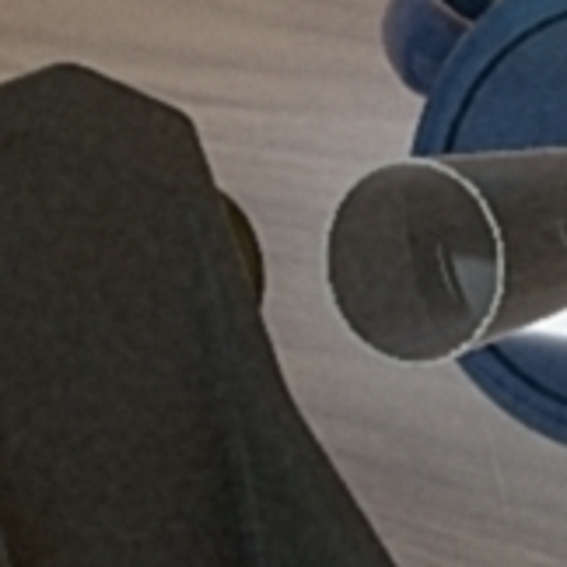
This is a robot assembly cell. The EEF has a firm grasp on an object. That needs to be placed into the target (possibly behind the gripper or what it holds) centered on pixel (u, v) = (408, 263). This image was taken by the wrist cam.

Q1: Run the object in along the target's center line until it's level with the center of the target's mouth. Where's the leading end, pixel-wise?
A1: (308, 251)

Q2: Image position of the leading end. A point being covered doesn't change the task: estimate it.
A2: (191, 272)

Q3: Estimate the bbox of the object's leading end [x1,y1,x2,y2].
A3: [122, 177, 268, 365]

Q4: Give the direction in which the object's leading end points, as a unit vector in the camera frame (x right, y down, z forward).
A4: [0.75, -0.04, 0.66]

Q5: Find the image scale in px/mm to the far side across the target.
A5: 9.6

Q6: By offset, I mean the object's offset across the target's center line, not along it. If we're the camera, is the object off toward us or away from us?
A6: away from us

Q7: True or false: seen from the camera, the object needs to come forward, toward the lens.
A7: True

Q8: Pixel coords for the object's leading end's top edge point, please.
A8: (173, 179)

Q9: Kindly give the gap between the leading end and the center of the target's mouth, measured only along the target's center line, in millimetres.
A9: 17.4

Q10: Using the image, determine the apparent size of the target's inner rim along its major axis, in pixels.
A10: 199

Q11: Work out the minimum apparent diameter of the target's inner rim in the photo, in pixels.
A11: 170

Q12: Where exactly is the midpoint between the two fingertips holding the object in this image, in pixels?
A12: (36, 180)

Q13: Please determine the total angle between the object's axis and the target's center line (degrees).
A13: 0
